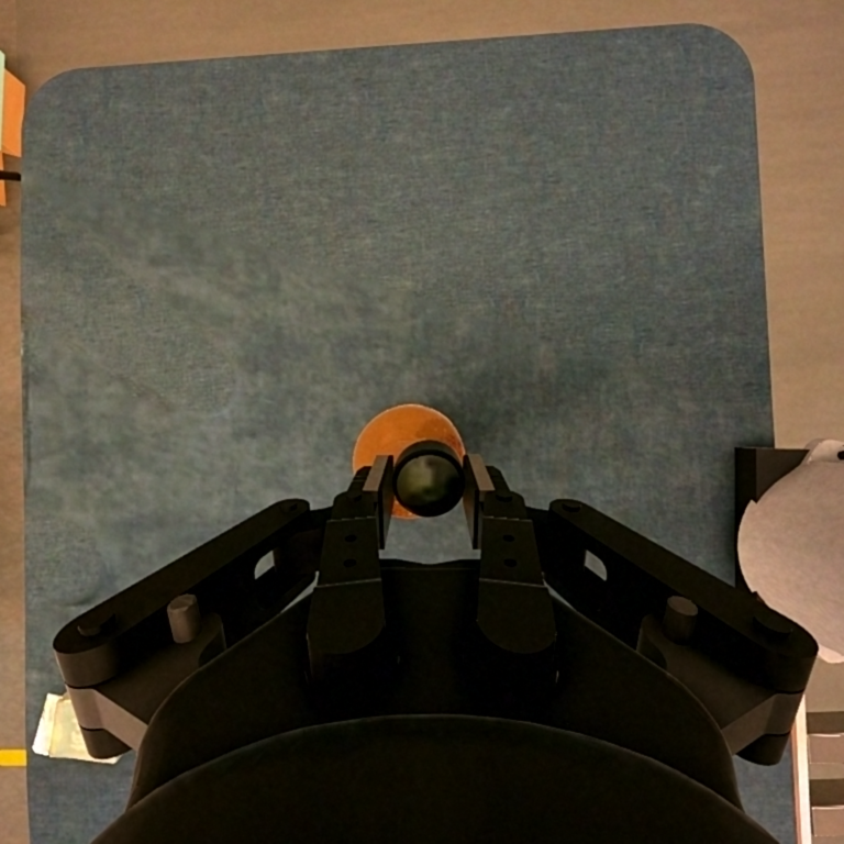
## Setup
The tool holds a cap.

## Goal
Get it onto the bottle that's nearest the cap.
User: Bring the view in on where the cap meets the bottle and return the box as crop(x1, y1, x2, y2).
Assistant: crop(360, 350, 520, 510)
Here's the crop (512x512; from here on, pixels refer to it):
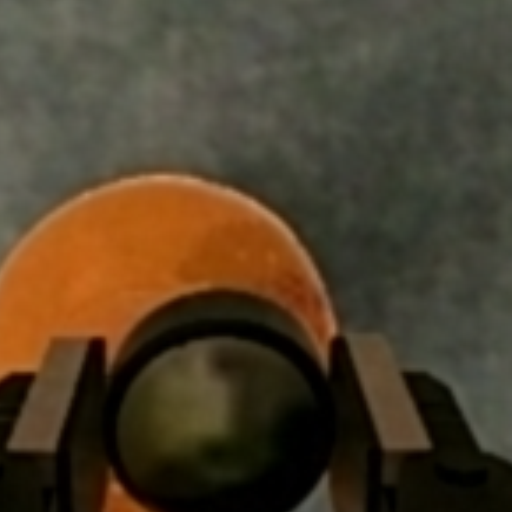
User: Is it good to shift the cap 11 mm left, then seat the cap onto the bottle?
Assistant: Not yet. Swing the cap's tail end 16 degrees up in the image, pivoting on its leading end. Then make that move, and slide it straight on.
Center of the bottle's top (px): [138, 383]
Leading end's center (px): [218, 389]
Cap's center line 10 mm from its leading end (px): [217, 418]
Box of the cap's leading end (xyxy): [108, 286, 326, 489]
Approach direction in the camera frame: [0.02, 0.02, 1.00]
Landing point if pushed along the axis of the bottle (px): [218, 386]
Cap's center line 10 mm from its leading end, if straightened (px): [217, 398]
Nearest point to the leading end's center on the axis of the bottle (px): [135, 387]
